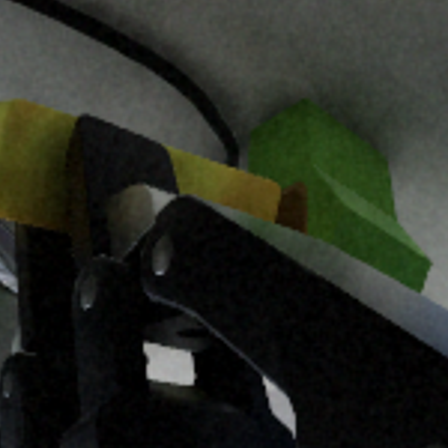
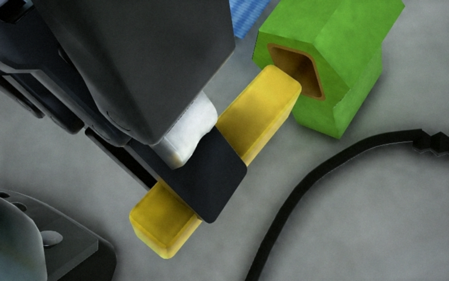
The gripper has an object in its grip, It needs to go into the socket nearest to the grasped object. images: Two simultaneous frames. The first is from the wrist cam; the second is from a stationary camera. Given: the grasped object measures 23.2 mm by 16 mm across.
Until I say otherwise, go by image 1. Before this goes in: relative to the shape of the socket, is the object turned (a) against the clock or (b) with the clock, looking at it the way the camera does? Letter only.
b
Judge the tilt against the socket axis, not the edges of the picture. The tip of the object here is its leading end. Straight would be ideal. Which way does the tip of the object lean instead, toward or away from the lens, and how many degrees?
Away from the lens, 6°
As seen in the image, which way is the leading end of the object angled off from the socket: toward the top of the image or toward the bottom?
top
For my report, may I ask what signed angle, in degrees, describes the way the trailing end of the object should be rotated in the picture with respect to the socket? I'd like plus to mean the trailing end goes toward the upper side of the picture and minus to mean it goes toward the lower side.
+10°
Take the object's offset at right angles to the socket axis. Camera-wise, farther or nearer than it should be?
Nearer
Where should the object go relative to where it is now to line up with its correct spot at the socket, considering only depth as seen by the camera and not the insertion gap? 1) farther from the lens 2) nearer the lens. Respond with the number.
1
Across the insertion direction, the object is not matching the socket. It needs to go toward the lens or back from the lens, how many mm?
Back from the lens, 1.5 mm.
